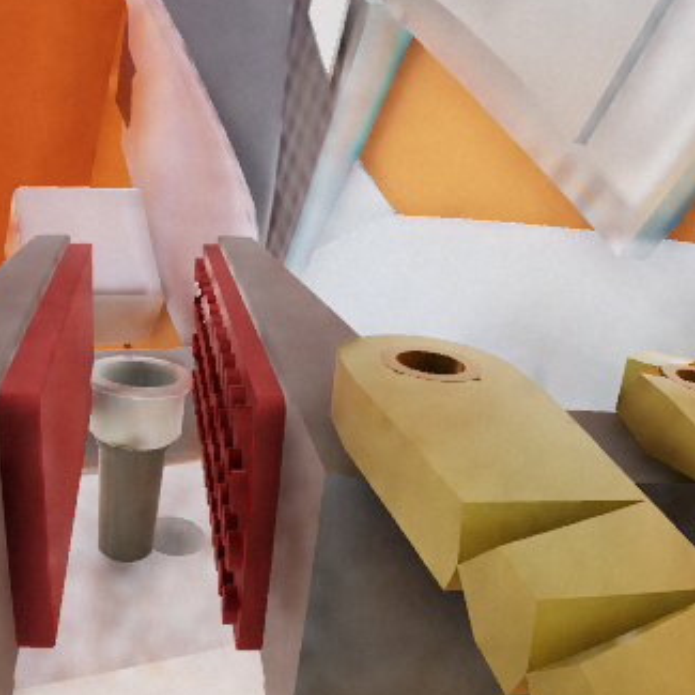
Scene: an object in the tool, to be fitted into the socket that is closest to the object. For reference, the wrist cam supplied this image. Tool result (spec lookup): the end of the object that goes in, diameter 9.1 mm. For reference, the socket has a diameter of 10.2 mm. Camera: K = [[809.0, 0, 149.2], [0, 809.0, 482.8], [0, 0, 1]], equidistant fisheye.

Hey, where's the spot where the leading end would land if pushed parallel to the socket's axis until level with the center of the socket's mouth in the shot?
(124, 555)
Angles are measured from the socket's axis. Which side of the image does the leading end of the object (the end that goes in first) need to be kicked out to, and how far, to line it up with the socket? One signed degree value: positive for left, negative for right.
2°
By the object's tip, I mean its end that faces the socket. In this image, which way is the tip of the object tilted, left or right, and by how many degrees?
Right, 2 degrees
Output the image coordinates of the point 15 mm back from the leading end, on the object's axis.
(132, 457)
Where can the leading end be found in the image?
(124, 549)
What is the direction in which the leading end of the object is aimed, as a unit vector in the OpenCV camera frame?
[-0.08, 0.89, 0.45]
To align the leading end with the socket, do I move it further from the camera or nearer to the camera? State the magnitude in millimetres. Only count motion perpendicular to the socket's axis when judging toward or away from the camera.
6.6 mm further
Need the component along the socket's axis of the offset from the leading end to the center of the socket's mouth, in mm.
1.1
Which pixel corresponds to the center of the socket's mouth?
(173, 535)
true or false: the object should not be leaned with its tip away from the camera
false
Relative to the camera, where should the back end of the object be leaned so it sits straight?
Toward the camera
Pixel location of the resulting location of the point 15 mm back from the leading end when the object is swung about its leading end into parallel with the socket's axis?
(134, 463)
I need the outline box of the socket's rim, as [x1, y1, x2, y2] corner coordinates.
[140, 516, 205, 555]
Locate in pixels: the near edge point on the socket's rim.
(171, 555)
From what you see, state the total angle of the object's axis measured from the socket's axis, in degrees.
7
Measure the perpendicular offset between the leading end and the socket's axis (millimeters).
9.6
